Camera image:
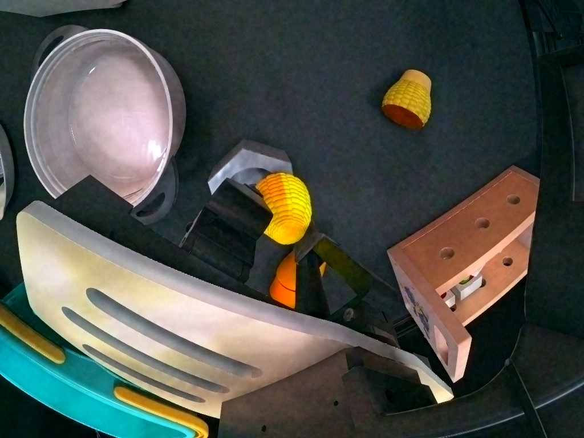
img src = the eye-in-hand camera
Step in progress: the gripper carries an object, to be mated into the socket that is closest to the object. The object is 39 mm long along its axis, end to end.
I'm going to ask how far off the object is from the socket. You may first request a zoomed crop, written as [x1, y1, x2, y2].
[220, 120, 380, 280]
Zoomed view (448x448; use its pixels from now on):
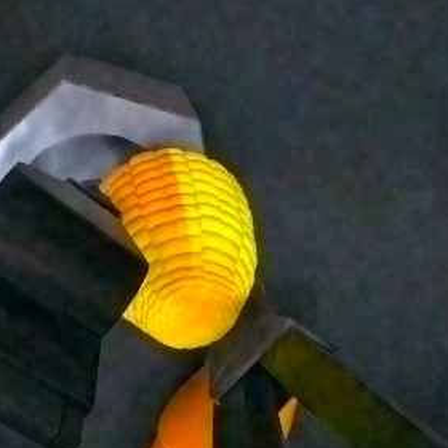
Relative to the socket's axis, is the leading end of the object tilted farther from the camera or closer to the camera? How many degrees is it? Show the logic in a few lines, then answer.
If it were straight, the object would be seen about 25° from end-on
It's seen about 35° from end-on
Its rear end leans 35 - 25 = 10° farther from the camera, so its leading end points closer to the camera
Final answer: 10 degrees closer
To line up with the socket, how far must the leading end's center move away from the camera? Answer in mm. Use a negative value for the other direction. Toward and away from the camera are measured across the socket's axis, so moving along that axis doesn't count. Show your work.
Leading end at (167, 212), socket at (95, 209)
Gap along the axis ≈ 3.4 mm
Pushed straight in, it lands at (165, 206)
Its miss has a component of 9.4 px farther from the camera
Scale that way ≈ 3.82 px/mm
Offset = 9.4 / 3.82 = 2.5 mm
Final answer: -2.5
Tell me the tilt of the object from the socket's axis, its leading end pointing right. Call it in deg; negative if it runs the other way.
0
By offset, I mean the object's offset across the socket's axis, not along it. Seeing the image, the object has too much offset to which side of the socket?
The right
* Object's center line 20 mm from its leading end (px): (180, 264)
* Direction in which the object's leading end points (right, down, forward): [-0.18, -0.63, 0.75]
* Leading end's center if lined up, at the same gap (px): (95, 214)
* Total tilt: 11 degrees
